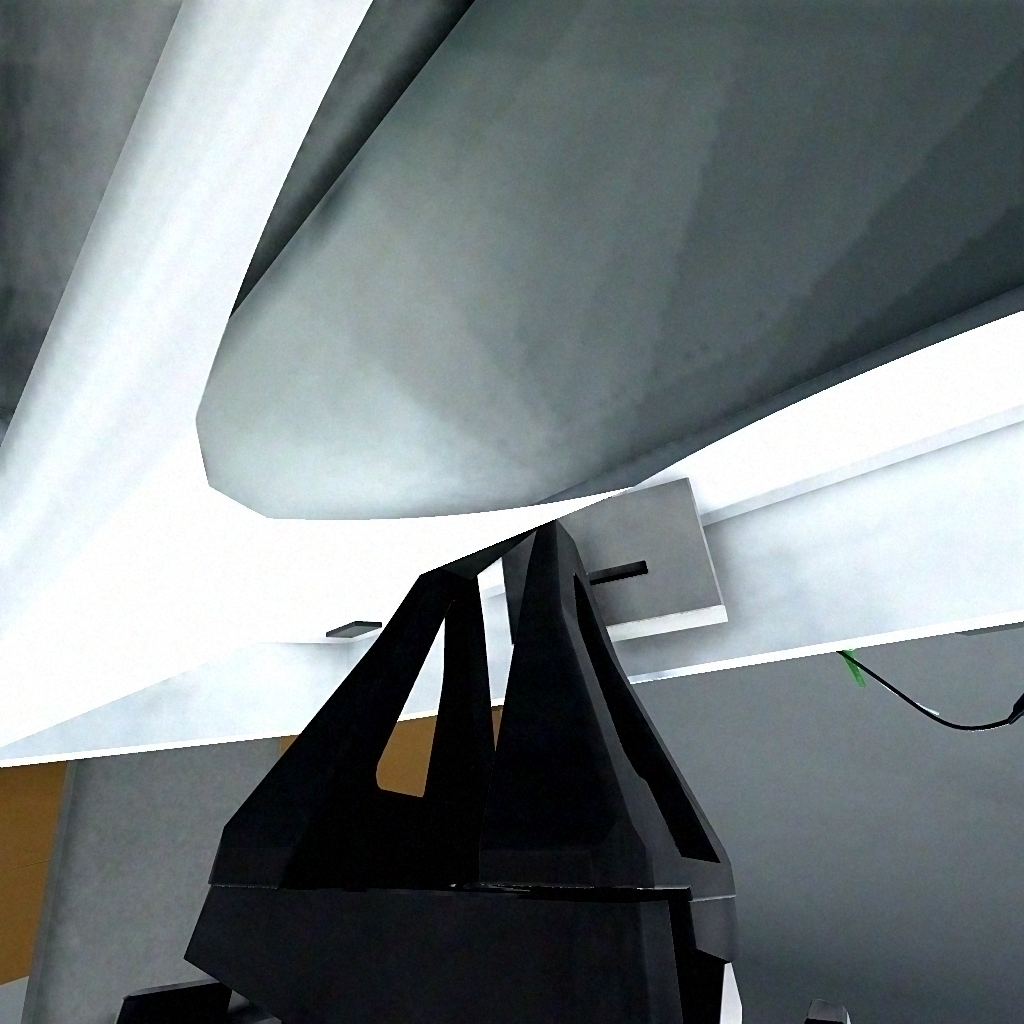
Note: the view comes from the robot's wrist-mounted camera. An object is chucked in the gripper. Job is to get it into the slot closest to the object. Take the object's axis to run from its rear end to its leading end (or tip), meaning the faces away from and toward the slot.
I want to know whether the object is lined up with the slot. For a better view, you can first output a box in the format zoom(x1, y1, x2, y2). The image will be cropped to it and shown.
zoom(350, 350, 740, 740)
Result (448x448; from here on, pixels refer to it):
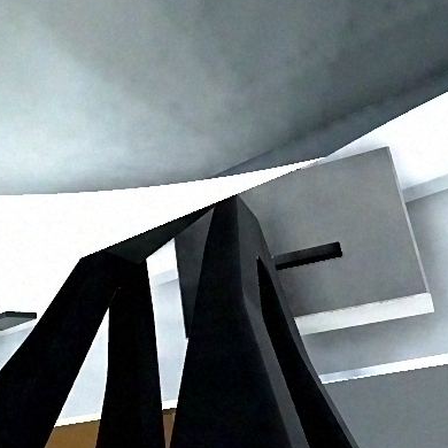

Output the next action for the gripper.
Tilt the object's rear end 3° to the right, pivoting on its leading end. Roll it 23° clockwise, as seen from its rear end. Shift the object 19.7 mm to the right and 8.1 mm toward the bottom of the picture. Then push it straight in.
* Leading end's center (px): [182, 225]
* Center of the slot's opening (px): [279, 262]
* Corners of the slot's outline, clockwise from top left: [220, 268], [339, 241], [342, 256], [222, 282]
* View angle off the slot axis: 18°
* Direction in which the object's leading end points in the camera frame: [0.45, 0.32, 0.84]
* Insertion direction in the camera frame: [0.39, 0.30, 0.87]
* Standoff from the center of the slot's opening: 11.4 mm
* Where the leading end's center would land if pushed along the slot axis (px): [200, 236]
